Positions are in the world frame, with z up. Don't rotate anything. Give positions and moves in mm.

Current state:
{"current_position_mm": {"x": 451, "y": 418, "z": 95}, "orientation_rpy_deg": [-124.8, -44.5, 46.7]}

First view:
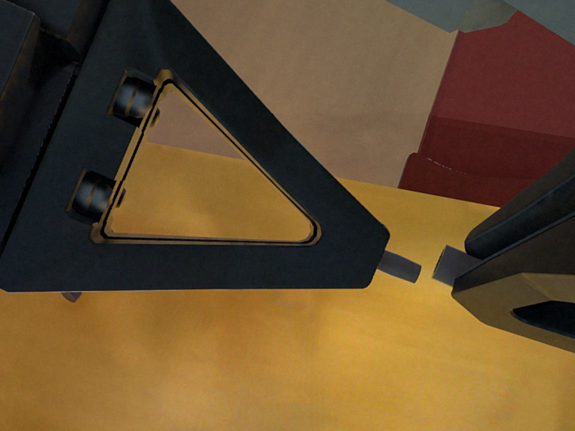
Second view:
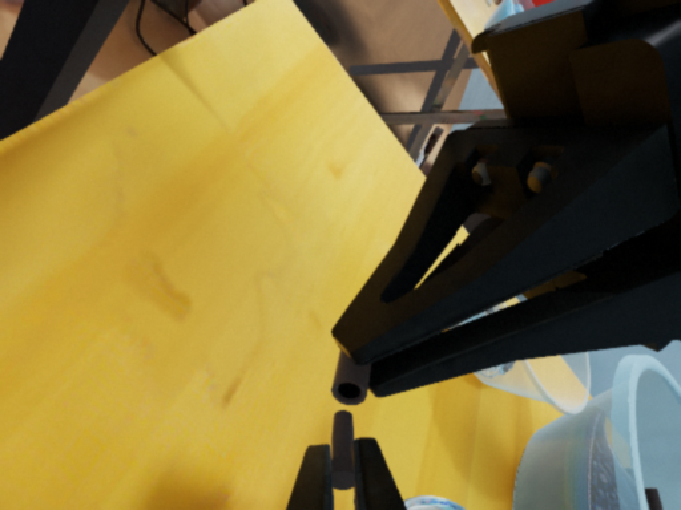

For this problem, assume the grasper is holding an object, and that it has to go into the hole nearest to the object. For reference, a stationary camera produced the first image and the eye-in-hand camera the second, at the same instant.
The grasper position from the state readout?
{"x": 451, "y": 418, "z": 95}
